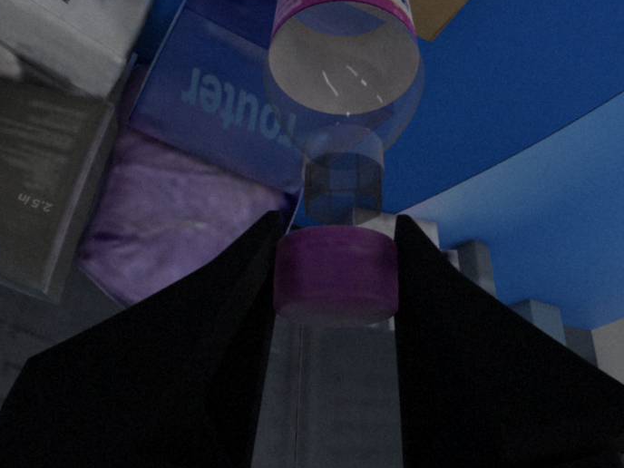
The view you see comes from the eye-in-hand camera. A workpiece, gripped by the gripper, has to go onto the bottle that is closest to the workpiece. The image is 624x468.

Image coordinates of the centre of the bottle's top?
[342, 208]

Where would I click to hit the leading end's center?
[336, 250]

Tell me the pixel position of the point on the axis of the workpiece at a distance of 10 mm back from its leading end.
[336, 287]

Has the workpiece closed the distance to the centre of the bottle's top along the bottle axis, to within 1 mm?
no

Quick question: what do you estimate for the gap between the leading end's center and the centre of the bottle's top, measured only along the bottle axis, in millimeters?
20.2

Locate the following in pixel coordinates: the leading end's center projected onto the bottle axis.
[342, 270]

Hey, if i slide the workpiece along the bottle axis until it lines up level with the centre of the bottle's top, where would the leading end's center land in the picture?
[337, 183]

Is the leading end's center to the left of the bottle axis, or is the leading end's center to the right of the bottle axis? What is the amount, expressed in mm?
1.6 mm left

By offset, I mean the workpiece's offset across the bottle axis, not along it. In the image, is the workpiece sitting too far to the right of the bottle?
No

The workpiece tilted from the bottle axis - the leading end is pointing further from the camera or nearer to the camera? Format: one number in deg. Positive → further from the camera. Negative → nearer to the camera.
0

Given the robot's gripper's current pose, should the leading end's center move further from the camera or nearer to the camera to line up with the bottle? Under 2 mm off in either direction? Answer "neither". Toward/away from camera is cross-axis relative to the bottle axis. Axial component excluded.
further

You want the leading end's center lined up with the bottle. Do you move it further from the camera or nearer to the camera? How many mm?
14.7 mm further
